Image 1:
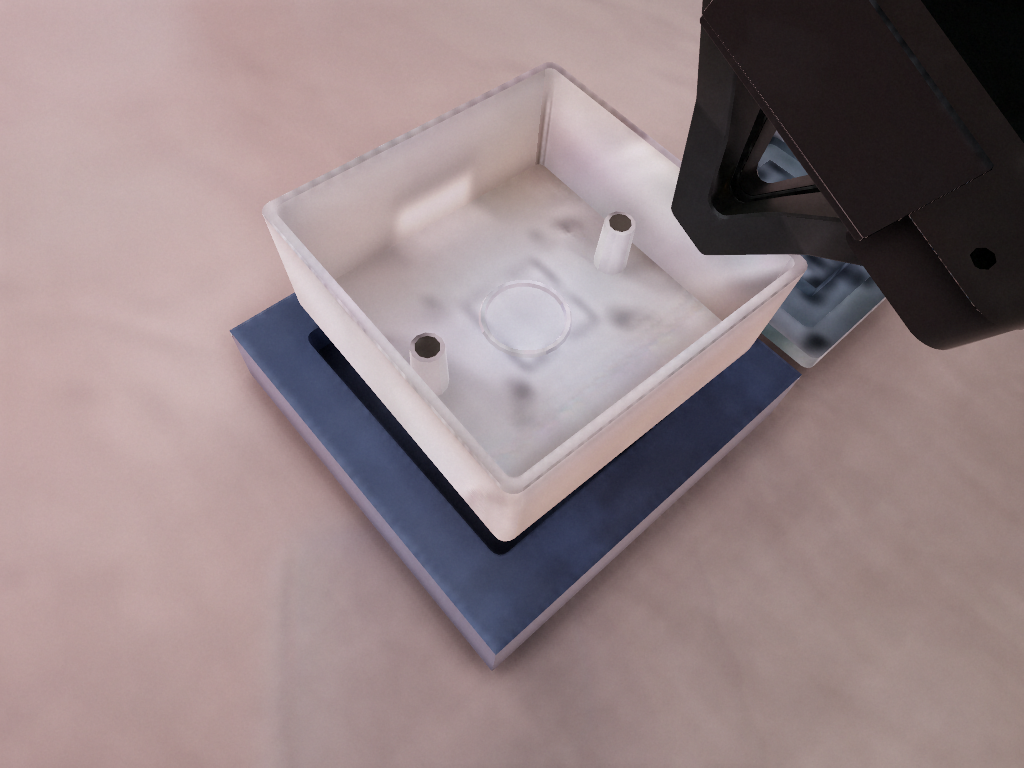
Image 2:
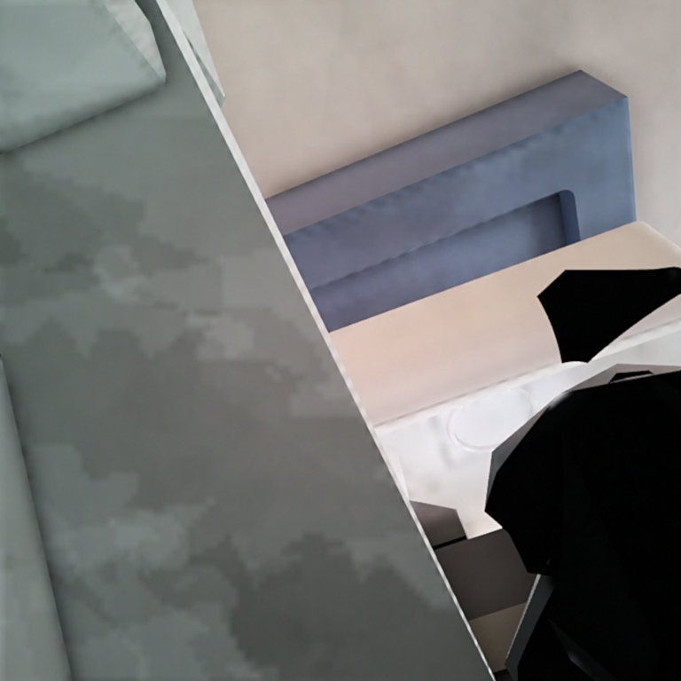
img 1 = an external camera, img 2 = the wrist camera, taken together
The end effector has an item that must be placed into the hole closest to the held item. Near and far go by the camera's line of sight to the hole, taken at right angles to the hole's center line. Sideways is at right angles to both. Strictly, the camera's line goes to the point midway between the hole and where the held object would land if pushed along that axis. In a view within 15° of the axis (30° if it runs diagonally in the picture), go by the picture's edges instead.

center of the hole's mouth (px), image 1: (513, 353)
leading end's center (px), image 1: (524, 322)
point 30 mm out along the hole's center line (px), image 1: (520, 291)
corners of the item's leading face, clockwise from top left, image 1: (294, 298), (540, 159), (755, 345), (503, 548)
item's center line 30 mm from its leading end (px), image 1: (534, 244)
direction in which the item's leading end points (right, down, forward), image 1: [-0.05, 0.50, 0.87]
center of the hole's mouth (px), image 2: (448, 368)
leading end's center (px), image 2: (489, 413)
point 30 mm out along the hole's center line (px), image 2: (480, 441)
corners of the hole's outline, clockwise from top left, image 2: (252, 311), (573, 185), (604, 414), (359, 500)
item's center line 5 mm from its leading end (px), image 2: (496, 426)
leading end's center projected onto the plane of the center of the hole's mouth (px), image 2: (457, 346)
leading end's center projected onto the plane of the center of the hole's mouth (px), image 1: (517, 377)

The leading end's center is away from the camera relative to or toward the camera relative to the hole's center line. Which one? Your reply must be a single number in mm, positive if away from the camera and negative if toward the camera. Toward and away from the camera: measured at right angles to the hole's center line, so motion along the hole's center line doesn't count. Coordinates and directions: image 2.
-6.6

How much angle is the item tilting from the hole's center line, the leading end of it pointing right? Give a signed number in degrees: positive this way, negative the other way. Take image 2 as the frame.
0

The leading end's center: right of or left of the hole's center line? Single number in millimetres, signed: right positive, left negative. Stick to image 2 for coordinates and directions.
5.0

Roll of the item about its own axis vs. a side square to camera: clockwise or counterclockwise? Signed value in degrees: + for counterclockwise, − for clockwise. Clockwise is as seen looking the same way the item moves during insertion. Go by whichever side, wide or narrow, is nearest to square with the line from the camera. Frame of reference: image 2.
-8

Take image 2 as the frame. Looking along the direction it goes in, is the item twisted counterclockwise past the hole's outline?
No.

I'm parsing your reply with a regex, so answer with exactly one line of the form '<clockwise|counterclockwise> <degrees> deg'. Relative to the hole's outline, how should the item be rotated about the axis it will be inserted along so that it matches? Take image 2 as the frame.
counterclockwise 2 deg

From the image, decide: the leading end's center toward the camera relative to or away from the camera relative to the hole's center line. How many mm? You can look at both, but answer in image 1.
toward, 8.0 mm

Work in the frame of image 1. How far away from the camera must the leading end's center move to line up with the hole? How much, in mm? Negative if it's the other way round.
8.0
